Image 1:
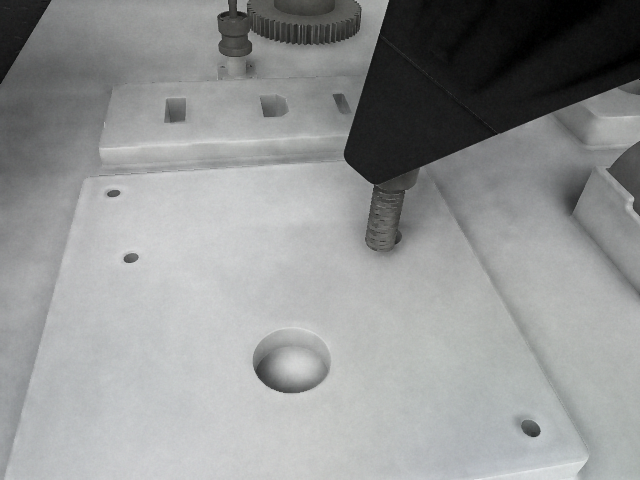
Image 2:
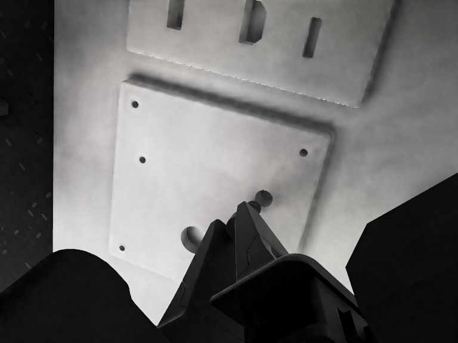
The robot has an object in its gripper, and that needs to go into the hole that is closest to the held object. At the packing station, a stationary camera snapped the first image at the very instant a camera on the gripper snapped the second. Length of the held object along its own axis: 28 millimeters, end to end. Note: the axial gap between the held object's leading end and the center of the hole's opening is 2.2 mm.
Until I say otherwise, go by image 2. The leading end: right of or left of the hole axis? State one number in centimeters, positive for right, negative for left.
-0.48
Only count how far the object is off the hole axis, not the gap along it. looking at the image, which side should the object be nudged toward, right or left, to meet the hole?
right
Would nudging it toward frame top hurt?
No
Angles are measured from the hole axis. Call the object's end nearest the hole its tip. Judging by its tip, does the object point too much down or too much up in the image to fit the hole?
down
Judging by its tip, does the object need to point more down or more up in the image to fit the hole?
up
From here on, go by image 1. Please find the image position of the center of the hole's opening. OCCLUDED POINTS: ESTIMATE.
[386, 234]
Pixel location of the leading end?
[379, 243]
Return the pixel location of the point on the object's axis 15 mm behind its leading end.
[388, 196]
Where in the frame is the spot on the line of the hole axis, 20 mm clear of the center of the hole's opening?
[395, 176]
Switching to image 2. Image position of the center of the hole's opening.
[263, 198]
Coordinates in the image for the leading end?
[253, 208]
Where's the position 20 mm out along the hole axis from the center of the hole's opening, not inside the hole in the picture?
[252, 215]
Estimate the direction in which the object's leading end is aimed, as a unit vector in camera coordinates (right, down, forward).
[0.27, -0.26, 0.93]
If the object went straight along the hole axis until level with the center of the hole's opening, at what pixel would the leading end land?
[254, 206]
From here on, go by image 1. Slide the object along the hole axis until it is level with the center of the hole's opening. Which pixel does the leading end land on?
[378, 249]
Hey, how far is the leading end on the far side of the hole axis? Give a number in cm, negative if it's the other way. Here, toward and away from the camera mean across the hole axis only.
-0.67
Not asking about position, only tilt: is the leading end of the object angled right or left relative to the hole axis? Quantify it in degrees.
left, 1°
